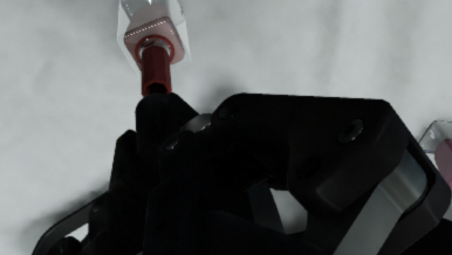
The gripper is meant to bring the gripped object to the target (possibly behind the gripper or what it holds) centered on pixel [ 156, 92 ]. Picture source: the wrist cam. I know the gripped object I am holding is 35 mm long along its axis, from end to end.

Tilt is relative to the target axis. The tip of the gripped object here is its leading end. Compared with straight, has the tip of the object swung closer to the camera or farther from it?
farther
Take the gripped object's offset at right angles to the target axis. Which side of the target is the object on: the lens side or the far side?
the lens side
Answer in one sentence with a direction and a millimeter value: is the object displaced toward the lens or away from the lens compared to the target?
It is displaced 2.7 mm toward the lens.
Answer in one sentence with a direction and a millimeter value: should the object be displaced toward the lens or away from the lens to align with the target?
It should be displaced 2.7 mm away from the lens.
